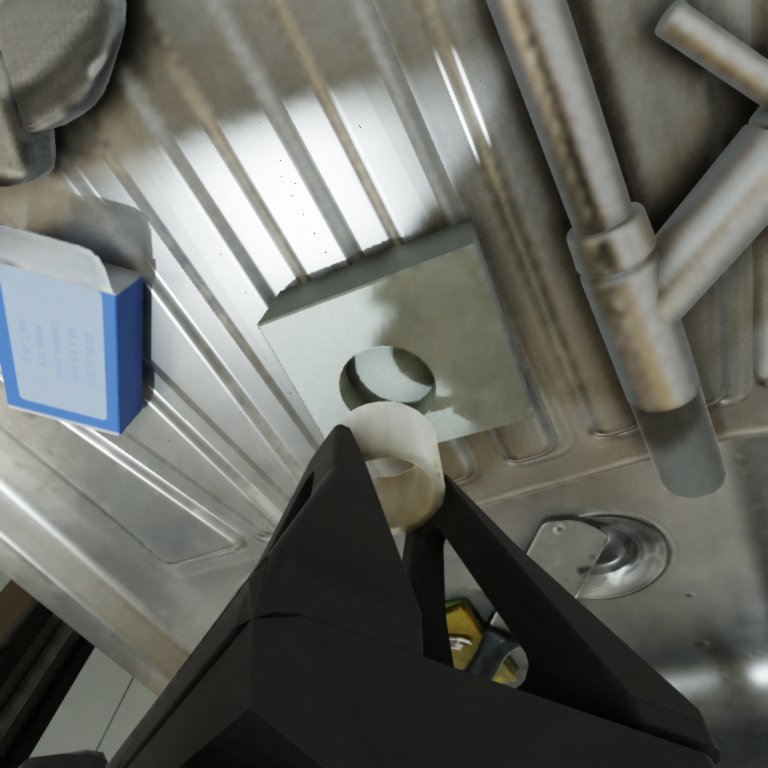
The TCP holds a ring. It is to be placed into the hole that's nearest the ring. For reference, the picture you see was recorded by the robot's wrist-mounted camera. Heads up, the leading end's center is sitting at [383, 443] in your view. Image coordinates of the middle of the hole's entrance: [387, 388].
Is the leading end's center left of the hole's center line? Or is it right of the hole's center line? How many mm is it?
Right, 2 mm
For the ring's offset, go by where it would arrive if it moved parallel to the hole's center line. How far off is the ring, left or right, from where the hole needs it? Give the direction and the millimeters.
2 mm right
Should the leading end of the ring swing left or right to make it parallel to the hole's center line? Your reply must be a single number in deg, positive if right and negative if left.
8
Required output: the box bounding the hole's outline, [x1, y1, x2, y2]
[339, 346, 435, 427]
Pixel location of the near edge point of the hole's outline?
[394, 346]
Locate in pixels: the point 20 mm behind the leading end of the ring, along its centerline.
[386, 495]
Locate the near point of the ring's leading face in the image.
[391, 400]
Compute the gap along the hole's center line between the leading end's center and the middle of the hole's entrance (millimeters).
28 mm
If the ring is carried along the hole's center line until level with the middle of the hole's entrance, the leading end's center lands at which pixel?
[392, 389]
